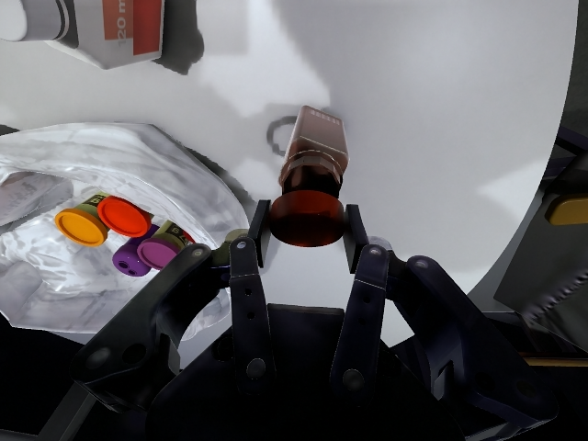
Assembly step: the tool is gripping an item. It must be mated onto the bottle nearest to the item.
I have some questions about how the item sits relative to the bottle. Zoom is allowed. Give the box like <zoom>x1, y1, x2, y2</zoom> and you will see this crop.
<zoom>210, 140, 370, 300</zoom>
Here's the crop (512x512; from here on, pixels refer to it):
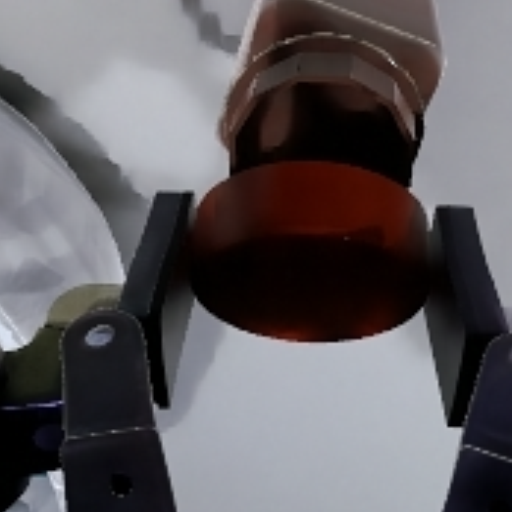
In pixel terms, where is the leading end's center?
(311,229)
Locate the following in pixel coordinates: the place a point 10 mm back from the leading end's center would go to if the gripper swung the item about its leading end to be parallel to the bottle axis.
(308,262)
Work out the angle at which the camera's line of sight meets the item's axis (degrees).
57
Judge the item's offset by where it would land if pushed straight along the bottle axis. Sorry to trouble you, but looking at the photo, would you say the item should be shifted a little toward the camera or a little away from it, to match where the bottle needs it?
toward
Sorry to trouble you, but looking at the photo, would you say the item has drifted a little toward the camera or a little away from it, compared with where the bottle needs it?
away
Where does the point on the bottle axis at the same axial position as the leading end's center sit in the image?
(316,204)
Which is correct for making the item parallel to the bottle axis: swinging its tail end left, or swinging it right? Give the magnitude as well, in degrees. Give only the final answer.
2° left
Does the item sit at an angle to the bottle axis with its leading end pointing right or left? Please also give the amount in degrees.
2° left
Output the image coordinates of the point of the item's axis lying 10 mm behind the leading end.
(308,275)
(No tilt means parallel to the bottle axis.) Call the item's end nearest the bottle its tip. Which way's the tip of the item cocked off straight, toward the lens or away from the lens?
Toward
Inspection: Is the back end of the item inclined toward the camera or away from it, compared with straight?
The back end is inclined 20° away from the camera.
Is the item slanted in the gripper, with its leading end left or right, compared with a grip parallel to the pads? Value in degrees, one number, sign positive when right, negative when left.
0
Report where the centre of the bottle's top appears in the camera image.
(320,161)
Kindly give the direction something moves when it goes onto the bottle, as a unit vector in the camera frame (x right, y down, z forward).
[0.10, -0.62, 0.77]
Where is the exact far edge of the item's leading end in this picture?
(305,284)
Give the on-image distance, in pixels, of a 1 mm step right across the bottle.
5.0
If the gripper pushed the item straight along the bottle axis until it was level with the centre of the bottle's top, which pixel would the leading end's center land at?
(315,185)
